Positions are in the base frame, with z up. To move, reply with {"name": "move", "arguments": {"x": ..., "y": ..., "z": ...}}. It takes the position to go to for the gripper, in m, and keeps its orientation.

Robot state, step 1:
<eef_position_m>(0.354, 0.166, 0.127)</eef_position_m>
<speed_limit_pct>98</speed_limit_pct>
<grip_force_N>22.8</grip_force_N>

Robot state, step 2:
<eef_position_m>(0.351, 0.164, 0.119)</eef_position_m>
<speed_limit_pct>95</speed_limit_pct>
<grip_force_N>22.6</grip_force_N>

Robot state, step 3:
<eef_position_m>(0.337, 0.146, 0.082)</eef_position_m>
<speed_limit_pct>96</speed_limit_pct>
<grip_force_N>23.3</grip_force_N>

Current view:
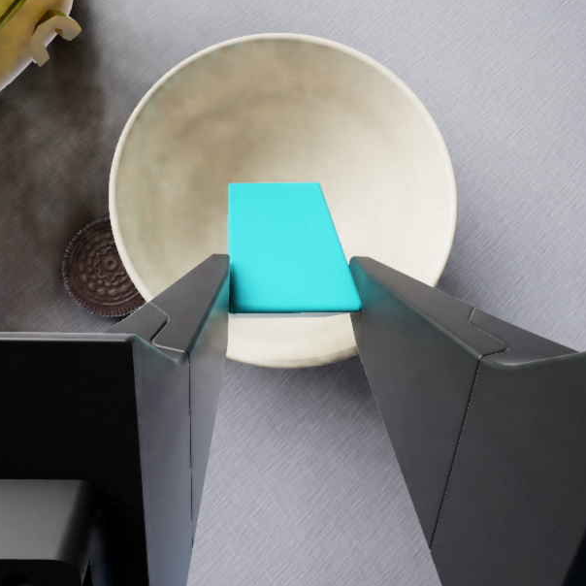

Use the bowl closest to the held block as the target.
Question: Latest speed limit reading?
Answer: 96%
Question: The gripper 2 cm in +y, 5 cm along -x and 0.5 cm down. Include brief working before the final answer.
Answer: Now at (0.337, 0.146, 0.082)
Move by (-0.050, 0.020, -0.005)
x: 0.337 - 0.050 = 0.287
y: 0.146 + 0.020 = 0.166
z: 0.082 - 0.005 = 0.077
=> {"name": "move", "arguments": {"x": 0.287, "y": 0.166, "z": 0.077}}
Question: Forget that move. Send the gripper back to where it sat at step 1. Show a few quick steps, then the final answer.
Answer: Now at (0.337, 0.146, 0.082)
Move by (0.017, 0.020, 0.045)
x: 0.337 + 0.017 = 0.354
y: 0.146 + 0.020 = 0.166
z: 0.082 + 0.045 = 0.127
=> {"name": "move", "arguments": {"x": 0.354, "y": 0.166, "z": 0.127}}
